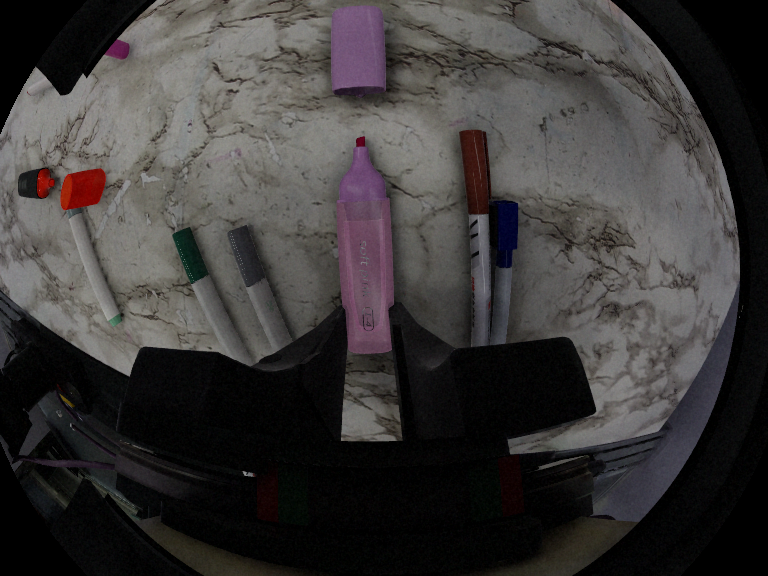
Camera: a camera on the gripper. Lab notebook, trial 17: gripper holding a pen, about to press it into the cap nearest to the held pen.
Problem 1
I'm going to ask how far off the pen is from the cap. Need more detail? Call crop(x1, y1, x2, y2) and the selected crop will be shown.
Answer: crop(290, 70, 430, 210)
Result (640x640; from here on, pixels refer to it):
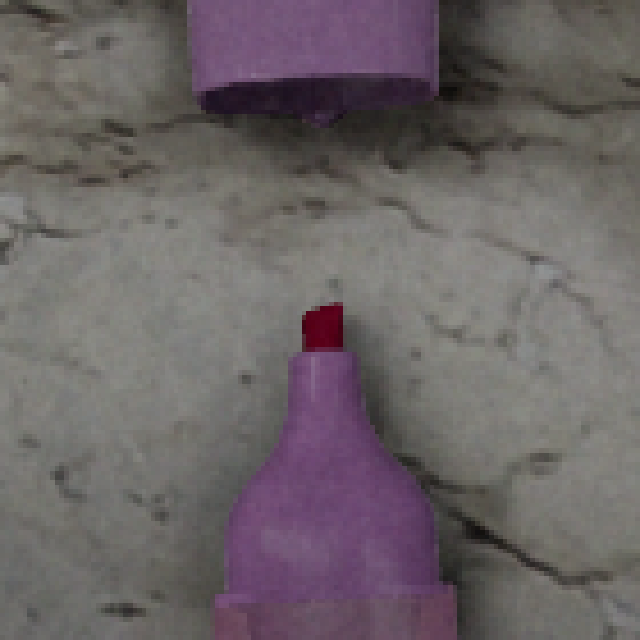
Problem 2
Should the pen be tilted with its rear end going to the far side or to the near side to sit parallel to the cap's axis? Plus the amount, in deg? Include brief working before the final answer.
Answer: If it were straight, the pen would be seen about 84° from end-on
It's seen about 77° from end-on
Its rear end leans 84 - 77 = 7° to the near side, so its leading end points to the far side
Answer: 7° to the far side
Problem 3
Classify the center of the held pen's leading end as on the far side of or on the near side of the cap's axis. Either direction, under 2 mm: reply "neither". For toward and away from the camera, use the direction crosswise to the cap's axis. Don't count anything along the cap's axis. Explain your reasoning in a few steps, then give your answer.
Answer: Leading end at (322,302), cap at (317,95)
Gap along the axis ≈ 21.1 mm
Pushed straight in, it lands at (315,110)
Its miss has a component of 15.1 px to the far side
Scale that way ≈ 2.39 px/mm
Offset = 15.1 / 2.39 = 6.3 mm
Answer: far side
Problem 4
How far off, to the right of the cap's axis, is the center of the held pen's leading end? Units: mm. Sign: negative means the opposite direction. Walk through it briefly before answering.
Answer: Leading end at (322,302), cap at (317,95)
Gap along the axis ≈ 21.1 mm
Pushed straight in, it lands at (315,110)
Its miss has a component of 2.0 px left
Scale that way ≈ 10.11 px/mm
Offset = 2.0 / 10.11 = 0.2 mm
Answer: -0.2
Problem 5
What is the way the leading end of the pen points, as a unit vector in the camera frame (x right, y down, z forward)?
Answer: [-0.04, -0.95, -0.30]
